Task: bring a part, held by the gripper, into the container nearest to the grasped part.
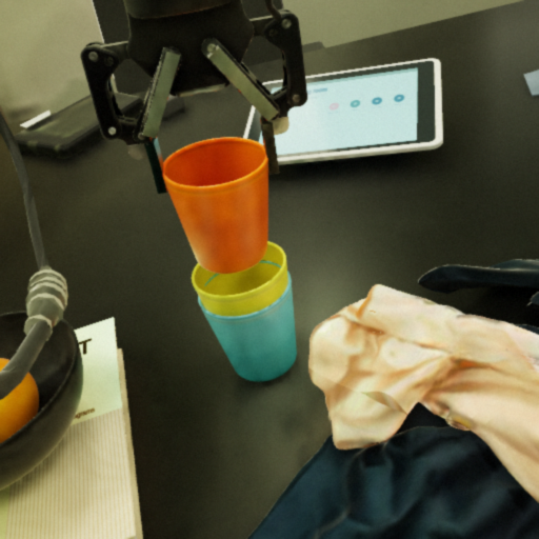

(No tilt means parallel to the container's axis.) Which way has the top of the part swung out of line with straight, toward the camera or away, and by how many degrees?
Toward the camera, 3°
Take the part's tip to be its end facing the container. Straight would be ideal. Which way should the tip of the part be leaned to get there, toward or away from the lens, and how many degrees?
Toward the lens, 3°
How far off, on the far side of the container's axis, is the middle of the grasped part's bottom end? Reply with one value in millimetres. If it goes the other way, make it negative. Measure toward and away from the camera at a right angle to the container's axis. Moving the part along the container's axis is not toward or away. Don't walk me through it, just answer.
3.0
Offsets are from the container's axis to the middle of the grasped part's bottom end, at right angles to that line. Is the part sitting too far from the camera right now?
Yes
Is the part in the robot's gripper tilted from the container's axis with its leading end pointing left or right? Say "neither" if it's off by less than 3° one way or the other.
Left
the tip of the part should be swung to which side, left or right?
right
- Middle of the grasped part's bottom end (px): (232, 255)
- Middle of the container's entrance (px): (238, 266)
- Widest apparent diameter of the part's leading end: 66 px
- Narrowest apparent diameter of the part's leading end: 37 px
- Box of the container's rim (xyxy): [194, 240, 283, 295]
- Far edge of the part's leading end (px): (227, 238)
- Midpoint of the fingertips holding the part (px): (220, 189)
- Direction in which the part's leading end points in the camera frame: [0.12, 0.80, 0.59]
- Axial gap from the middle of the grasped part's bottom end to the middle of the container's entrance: 9.4 mm
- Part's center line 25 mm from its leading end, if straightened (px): (224, 229)
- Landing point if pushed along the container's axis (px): (235, 265)
